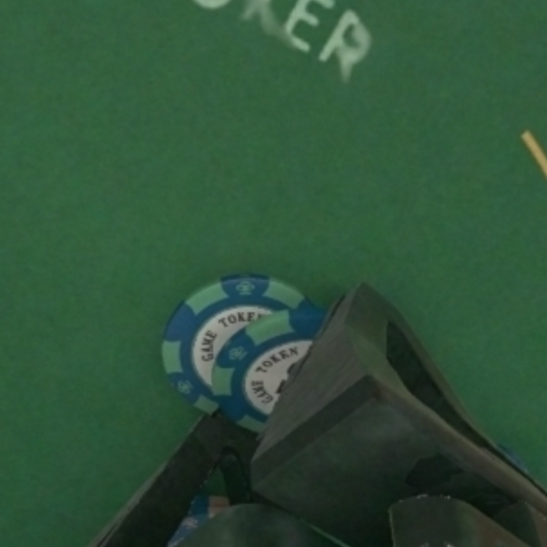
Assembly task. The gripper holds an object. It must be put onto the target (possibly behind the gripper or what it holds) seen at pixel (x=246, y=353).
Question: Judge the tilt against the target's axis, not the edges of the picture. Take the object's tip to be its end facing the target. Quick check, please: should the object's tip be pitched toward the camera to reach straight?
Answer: No
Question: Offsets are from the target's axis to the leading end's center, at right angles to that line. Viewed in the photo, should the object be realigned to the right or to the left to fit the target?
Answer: Left
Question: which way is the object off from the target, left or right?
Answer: right
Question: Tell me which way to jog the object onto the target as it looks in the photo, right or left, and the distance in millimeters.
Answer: Left, 11.5 millimeters
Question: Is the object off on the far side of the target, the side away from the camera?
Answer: No
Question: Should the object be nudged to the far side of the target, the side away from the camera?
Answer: Yes
